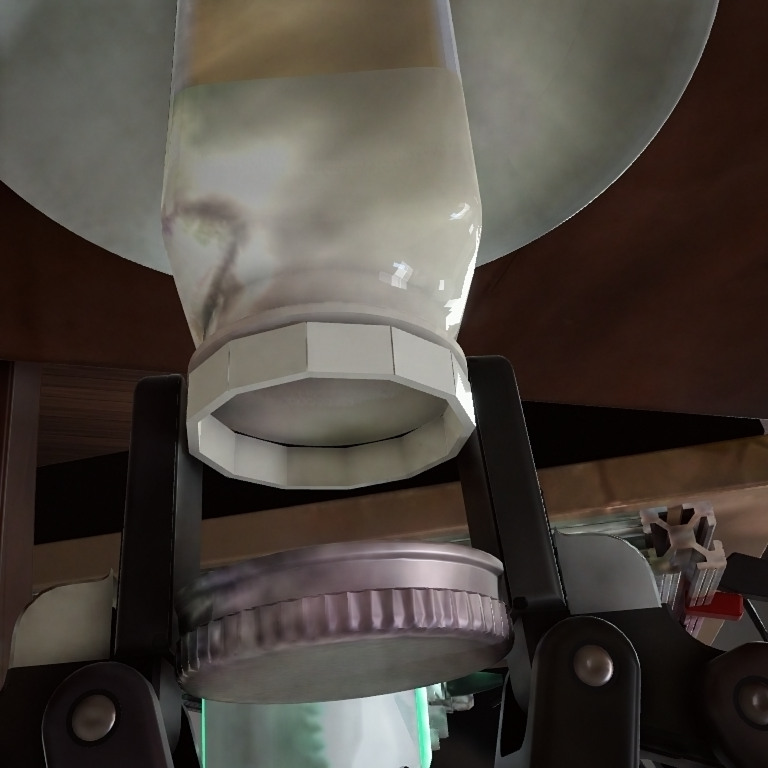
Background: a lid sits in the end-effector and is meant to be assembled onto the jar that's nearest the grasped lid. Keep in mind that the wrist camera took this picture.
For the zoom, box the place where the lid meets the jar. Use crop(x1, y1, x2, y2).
crop(100, 280, 570, 750)
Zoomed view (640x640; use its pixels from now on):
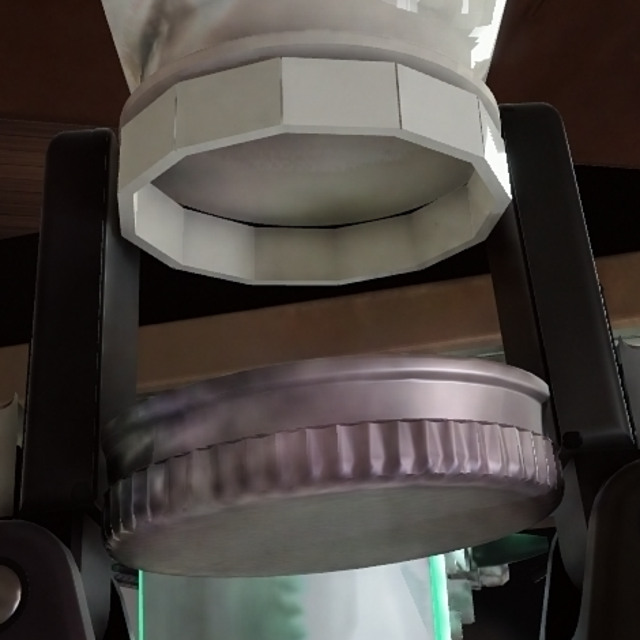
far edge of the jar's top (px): (318, 285)
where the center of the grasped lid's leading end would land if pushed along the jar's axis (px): (322, 251)
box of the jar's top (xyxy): [117, 124, 507, 285]
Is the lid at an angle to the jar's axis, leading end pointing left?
yes
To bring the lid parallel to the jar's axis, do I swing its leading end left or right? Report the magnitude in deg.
right, 3 degrees
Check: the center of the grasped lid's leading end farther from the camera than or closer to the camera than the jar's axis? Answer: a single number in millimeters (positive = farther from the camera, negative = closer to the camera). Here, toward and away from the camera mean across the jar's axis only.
8.9
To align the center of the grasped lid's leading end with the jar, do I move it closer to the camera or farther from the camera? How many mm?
closer, 8.9 mm
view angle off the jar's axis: 66 degrees
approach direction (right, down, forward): [-0.06, -0.88, 0.47]
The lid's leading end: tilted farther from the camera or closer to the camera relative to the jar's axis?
farther
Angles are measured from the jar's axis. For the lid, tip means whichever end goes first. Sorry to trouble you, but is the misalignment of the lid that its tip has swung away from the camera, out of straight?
Yes
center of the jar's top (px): (315, 217)
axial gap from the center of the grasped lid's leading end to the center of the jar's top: 18.6 mm
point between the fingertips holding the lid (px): (310, 142)
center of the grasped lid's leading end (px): (329, 428)
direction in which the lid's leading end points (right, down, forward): [-0.12, -0.86, 0.49]
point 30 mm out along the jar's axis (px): (326, 539)
